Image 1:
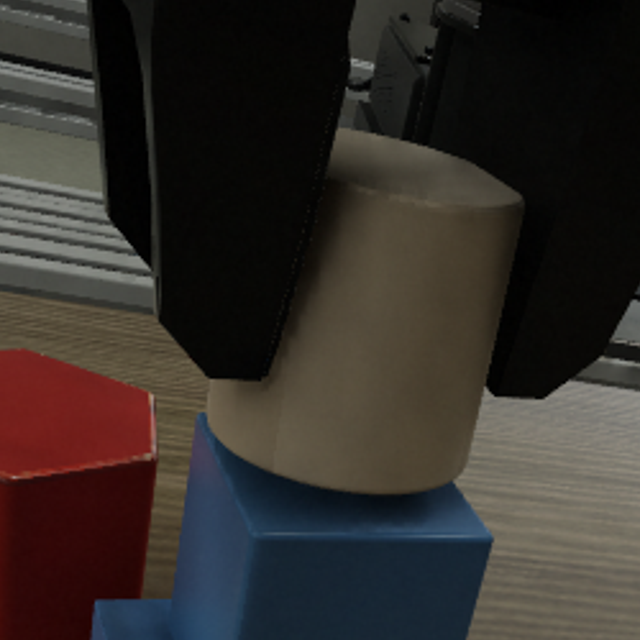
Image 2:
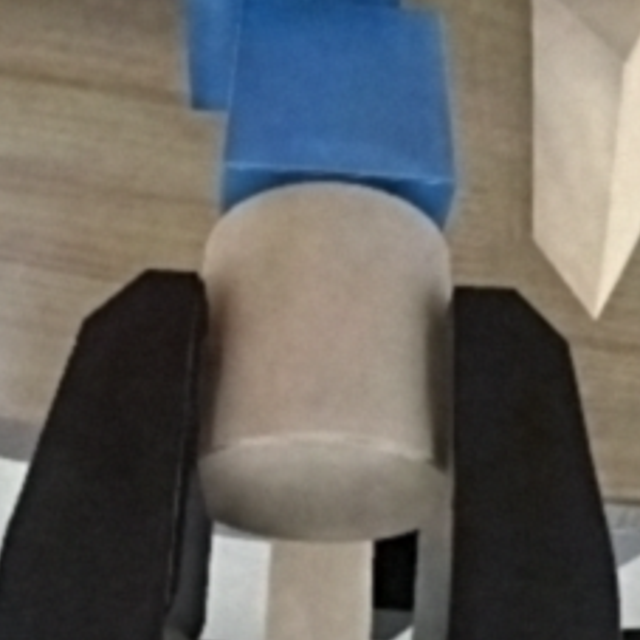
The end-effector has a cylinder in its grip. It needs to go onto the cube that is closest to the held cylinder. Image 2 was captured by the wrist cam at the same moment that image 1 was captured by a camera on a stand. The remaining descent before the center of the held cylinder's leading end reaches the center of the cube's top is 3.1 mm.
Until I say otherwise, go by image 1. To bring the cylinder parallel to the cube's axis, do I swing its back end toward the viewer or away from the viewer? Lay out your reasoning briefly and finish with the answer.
Leading end at (339, 438)
30 mm back along its center line: (386, 168)
If it were straight, that would be at (391, 171)
The difference has a component of 1.9 px away from the viewer
At about 2.25 px/mm, that's 1.9 / 2.25 = 0.8 mm
Its back end leans asin(0.8 / 30) = 2° that way, so its leading end points toward the viewer
Answer: toward
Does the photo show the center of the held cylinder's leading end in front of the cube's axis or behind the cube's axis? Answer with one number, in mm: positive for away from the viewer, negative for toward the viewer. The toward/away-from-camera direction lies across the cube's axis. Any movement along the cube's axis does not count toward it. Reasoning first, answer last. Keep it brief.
Image 1: leading end at (339, 438), cube at (342, 471)
Image 2: leading end at (327, 258), cube at (329, 247)
Let g be the gap along the axis, d the offset away from image 1's camera, and s the offset to the right in image 1
s ≈ -1.0 mm
In image 1 it looks 3.5 mm out along the axis: 0.9 g + 0.43 d = 3.5
In image 2 it looks 1.4 mm out along the axis: 0.82 g - 0.52 d + 0.25 s = 1.4
Solving: g = 3.1 mm, d = 1.7 mm
Answer: 1.7
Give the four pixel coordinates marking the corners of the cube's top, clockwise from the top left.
(193, 408), (414, 422), (499, 538), (251, 534)
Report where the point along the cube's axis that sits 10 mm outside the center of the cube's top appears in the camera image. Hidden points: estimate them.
(358, 389)
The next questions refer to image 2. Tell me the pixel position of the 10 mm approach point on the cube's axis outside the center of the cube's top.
(327, 316)
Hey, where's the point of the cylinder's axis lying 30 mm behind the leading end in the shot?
(317, 493)
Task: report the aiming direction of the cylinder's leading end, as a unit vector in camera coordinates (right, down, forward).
[0.08, -0.77, 0.64]
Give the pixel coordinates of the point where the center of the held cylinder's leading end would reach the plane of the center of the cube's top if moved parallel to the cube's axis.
(327, 237)
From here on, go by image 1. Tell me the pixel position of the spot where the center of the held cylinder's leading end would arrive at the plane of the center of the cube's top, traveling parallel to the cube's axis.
(334, 463)
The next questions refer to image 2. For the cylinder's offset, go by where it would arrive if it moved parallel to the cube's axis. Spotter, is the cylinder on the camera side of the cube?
Yes
